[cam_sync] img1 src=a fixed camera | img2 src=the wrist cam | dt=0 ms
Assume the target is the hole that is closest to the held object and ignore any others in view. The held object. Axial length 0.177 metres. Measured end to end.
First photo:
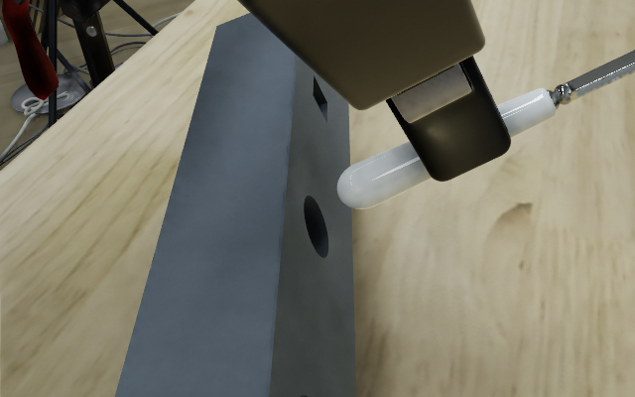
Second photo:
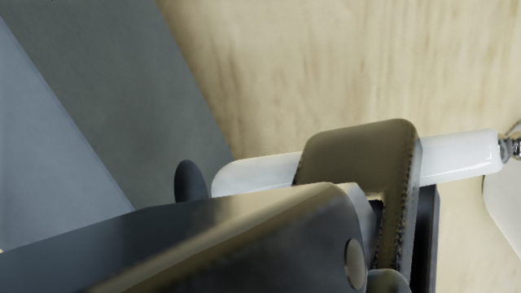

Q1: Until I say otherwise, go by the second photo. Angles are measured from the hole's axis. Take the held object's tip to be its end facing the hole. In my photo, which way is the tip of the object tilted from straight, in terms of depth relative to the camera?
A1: Away from the camera

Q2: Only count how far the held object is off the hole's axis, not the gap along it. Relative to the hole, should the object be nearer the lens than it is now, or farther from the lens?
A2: Farther

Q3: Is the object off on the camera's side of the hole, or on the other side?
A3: the camera's side
